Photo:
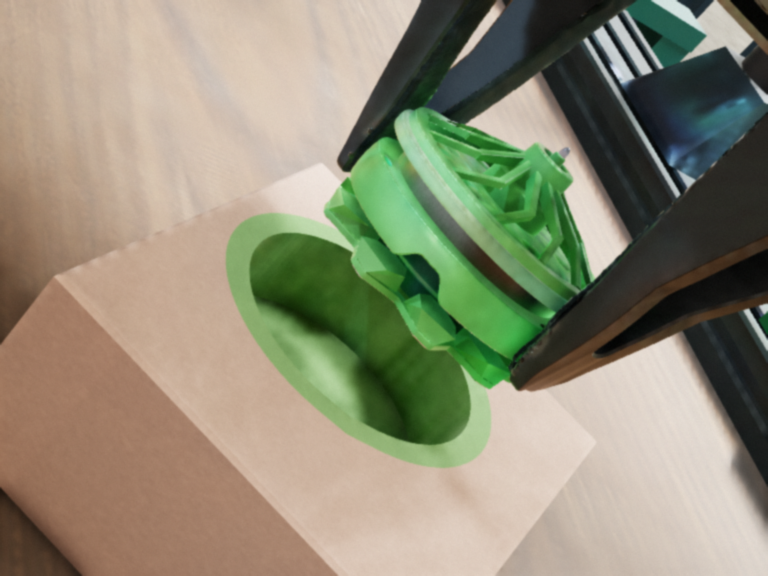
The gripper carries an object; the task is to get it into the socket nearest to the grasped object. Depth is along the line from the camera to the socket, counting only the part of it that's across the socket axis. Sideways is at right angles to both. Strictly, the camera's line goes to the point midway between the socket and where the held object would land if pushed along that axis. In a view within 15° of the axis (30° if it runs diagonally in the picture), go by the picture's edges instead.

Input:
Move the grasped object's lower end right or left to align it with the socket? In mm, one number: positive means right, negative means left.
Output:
-1.7
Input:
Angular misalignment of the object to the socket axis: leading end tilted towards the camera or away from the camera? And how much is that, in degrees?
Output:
11 degrees towards
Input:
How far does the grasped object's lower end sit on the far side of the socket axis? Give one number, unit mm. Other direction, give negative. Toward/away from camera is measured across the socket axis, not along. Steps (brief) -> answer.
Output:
Leading end at (417, 290), socket at (363, 335)
Gap along the axis ≈ 12.8 mm
Pushed straight in, it lands at (376, 335)
Its miss has a component of 9.0 px away from the camera
Scale that way ≈ 2.49 px/mm
Offset = 9.0 / 2.49 = 3.6 mm
Answer: 3.6
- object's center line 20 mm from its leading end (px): (494, 218)
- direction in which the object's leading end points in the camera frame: [-0.70, 0.66, 0.27]
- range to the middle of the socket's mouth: 29.1 cm
